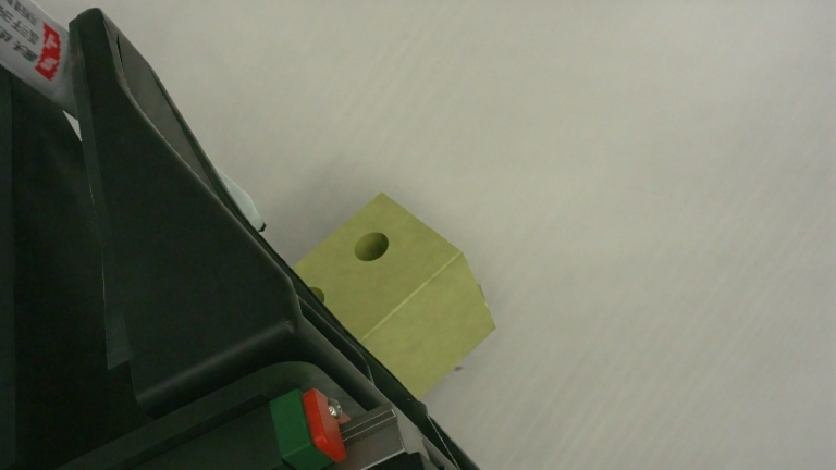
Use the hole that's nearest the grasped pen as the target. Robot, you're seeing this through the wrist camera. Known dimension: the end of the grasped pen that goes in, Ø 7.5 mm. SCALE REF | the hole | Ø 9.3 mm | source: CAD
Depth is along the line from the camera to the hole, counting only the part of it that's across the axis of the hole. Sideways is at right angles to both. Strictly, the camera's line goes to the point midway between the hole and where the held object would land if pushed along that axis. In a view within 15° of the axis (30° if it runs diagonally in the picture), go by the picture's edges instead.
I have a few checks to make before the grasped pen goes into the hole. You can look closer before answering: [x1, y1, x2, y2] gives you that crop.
[190, 150, 380, 340]
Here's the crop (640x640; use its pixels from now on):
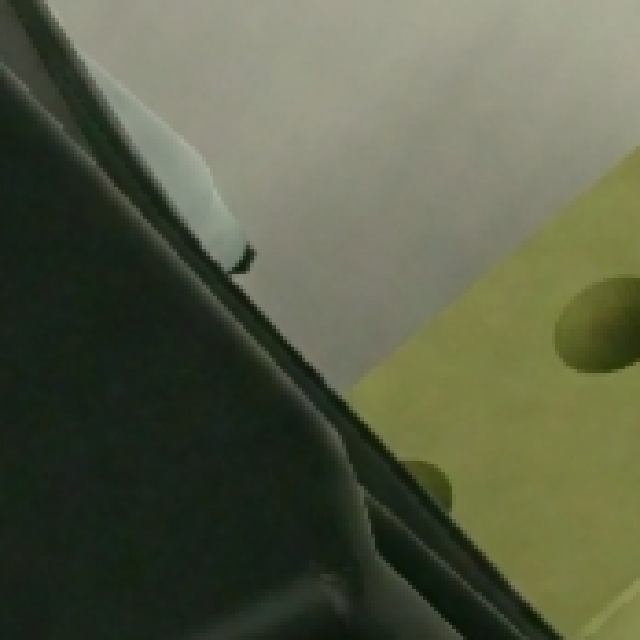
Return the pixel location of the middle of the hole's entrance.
[394, 511]
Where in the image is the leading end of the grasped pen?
[242, 266]
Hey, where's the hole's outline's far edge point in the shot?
[368, 473]
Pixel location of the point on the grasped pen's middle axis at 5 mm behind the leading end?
[209, 240]
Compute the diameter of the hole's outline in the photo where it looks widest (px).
126
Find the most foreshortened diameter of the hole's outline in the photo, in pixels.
92
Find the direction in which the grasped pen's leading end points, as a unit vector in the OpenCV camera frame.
[0.30, 0.35, 0.89]
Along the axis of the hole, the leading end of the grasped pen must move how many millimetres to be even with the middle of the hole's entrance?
29 mm
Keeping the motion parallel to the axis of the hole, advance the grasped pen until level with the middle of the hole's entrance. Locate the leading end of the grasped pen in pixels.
[403, 506]
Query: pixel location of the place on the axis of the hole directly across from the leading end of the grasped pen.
[233, 271]
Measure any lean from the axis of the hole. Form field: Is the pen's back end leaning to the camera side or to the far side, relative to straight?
The back end leans 14.1° to the camera side.
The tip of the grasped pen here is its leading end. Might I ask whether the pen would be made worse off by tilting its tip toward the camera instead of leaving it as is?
No
